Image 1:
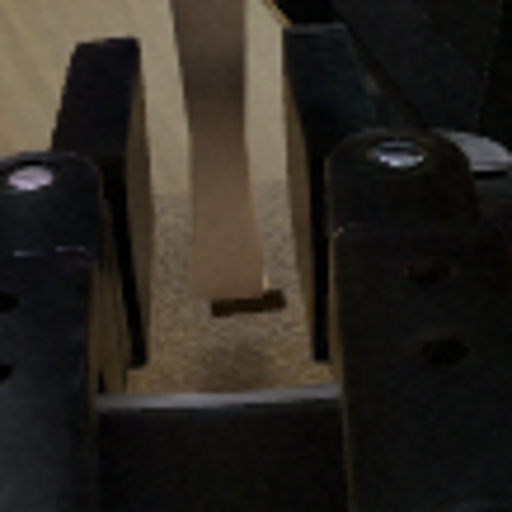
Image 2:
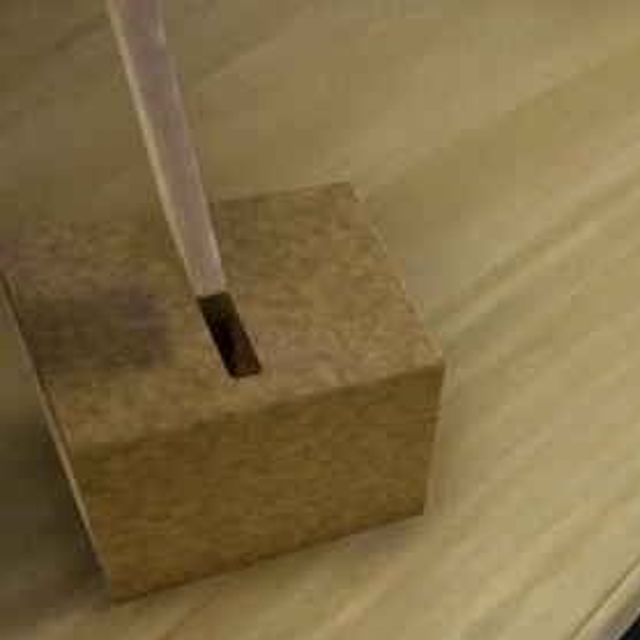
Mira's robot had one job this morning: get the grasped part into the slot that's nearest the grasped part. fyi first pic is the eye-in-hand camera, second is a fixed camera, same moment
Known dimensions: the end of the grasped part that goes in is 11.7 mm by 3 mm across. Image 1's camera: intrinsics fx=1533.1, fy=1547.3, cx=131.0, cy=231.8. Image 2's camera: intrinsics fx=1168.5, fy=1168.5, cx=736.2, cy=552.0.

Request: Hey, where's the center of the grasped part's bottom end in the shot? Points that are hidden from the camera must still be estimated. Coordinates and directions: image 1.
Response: [229, 292]
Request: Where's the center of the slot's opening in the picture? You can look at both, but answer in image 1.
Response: [247, 303]
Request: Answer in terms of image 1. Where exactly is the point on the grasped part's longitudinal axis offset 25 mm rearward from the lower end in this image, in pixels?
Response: [225, 235]
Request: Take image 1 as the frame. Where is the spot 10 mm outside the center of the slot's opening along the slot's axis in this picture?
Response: [246, 278]
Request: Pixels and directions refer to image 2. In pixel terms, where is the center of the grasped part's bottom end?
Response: [199, 264]
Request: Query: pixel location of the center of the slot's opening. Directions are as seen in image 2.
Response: [229, 334]
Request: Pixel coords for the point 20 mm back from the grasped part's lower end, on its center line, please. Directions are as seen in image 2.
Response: [162, 122]
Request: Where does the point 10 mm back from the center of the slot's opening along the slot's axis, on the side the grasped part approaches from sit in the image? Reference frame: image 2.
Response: [223, 275]
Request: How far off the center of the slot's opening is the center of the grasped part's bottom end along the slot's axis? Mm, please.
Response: 9.1 mm
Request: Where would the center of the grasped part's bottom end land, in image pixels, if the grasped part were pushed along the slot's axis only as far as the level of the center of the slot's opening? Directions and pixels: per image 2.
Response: [205, 318]
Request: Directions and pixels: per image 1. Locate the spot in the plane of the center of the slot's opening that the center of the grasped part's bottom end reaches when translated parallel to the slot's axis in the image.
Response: [230, 314]
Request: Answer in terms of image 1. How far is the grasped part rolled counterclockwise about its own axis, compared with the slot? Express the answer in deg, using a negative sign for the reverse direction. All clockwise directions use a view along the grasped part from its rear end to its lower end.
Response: -1
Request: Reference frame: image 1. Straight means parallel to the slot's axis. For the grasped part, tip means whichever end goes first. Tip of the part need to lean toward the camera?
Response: Yes
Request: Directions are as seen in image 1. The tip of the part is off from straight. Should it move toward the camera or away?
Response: toward
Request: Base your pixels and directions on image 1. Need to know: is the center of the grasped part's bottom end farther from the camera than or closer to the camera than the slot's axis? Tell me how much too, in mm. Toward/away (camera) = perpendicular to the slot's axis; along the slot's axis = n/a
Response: 1.8 mm closer
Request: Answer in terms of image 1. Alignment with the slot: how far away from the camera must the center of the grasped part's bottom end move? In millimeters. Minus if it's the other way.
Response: 1.8
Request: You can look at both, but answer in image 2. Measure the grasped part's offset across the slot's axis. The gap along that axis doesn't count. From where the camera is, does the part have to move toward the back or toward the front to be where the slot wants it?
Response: front
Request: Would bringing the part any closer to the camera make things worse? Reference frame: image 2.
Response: No
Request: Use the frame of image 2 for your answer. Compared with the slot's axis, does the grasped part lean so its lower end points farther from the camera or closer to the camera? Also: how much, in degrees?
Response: 1 degree farther
